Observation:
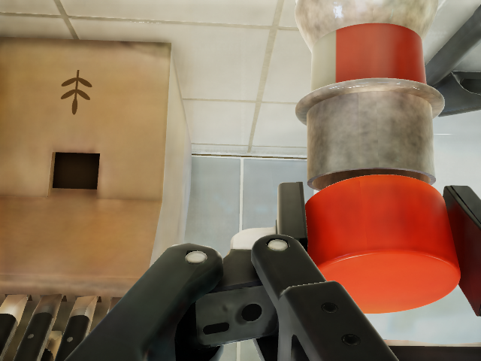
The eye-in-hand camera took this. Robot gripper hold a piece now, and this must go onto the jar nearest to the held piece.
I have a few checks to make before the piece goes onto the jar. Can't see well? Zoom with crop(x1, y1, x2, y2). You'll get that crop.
crop(250, 120, 480, 350)
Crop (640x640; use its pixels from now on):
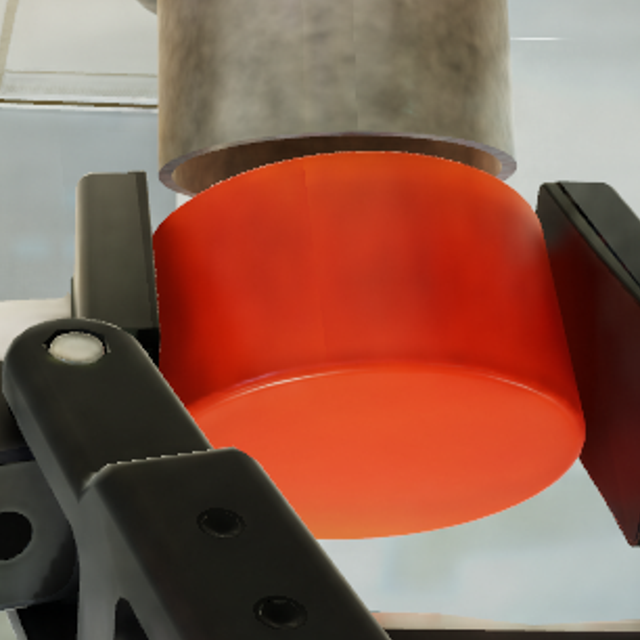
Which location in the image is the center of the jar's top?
(333, 175)
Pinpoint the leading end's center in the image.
(336, 262)
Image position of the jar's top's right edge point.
(518, 169)
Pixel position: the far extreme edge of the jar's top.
(334, 210)
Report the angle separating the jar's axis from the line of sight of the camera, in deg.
77°
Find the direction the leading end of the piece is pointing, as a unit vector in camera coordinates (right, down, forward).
[0.02, -0.82, 0.57]
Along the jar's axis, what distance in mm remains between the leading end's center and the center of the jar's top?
9 mm
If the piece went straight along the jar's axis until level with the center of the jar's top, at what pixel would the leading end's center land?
(334, 181)
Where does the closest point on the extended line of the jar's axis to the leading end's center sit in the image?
(335, 257)
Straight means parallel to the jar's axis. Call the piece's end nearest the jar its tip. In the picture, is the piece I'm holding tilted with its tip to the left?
Yes
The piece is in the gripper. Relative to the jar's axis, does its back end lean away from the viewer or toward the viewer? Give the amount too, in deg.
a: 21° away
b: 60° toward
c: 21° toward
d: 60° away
c
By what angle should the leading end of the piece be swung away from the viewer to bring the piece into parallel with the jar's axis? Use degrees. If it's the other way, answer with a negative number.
-21
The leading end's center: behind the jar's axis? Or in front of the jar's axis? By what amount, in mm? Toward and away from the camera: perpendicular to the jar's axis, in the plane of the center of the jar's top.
behind, 3 mm
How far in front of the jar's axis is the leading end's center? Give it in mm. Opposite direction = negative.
-3
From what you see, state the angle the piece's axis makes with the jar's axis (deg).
21°
